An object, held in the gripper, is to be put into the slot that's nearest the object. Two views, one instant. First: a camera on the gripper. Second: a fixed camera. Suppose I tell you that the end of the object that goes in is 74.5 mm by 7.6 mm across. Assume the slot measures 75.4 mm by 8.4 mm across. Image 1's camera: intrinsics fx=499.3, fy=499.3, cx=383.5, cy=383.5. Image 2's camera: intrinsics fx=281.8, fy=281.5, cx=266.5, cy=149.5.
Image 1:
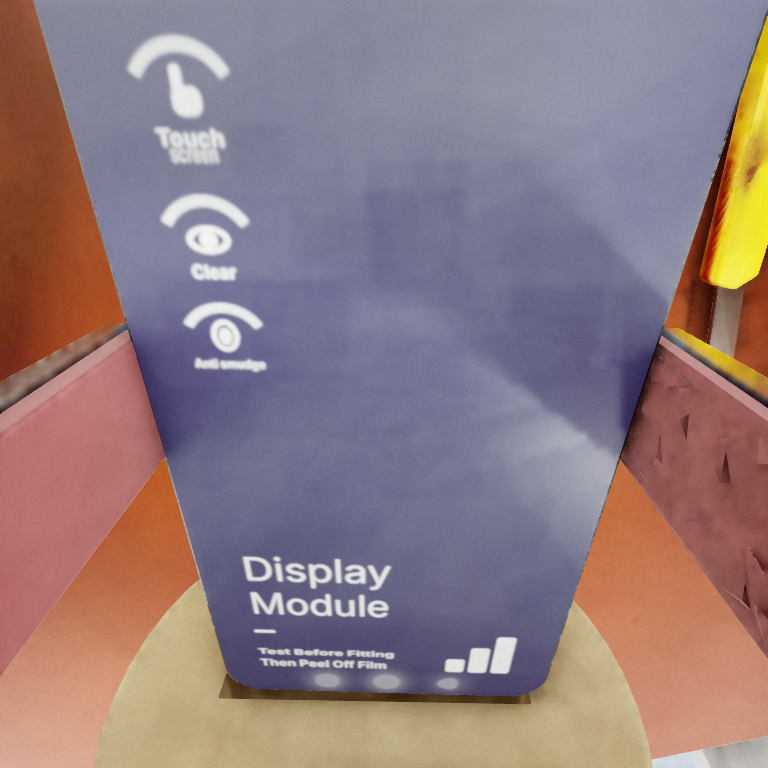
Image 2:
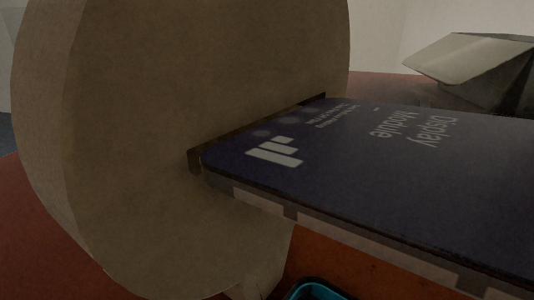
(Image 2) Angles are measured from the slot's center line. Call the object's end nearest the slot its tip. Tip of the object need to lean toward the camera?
Yes
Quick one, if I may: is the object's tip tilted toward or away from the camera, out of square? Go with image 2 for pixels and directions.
Away
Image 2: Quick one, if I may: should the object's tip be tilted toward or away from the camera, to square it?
Toward
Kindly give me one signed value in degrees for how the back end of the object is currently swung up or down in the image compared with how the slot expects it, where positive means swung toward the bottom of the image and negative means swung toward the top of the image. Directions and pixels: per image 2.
-4°
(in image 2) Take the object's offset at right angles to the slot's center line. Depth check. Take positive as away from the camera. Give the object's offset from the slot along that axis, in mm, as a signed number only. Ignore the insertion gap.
-2.3
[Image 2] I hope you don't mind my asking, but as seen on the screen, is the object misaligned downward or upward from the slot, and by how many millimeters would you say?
Downward, 1.1 mm
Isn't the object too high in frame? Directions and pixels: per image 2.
No
